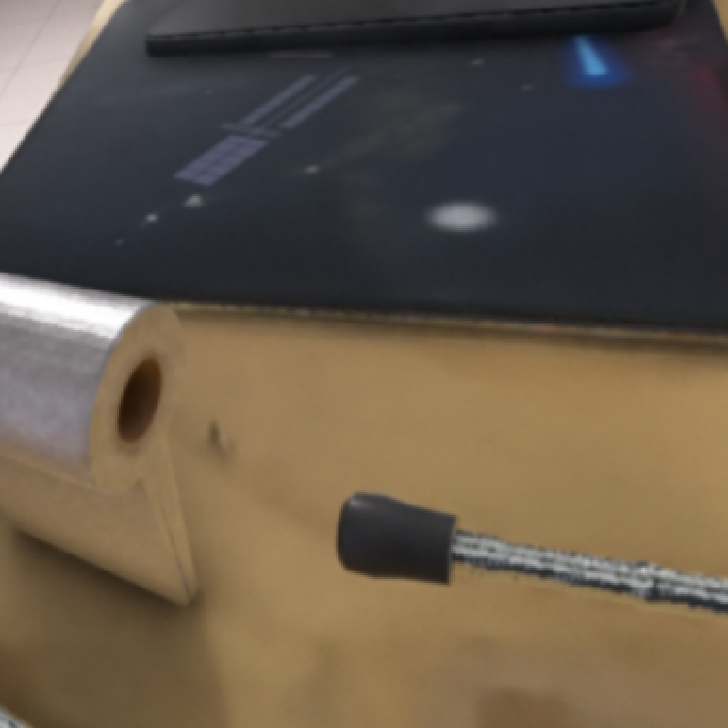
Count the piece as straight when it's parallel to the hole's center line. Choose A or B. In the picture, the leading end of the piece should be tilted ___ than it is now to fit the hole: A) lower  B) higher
B
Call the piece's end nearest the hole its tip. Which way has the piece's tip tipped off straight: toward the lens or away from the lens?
Away from the lens, by 4°.
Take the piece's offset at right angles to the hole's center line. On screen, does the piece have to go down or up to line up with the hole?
Up
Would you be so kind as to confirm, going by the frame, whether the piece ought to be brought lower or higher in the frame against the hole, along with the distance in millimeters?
Higher, 7.7 mm
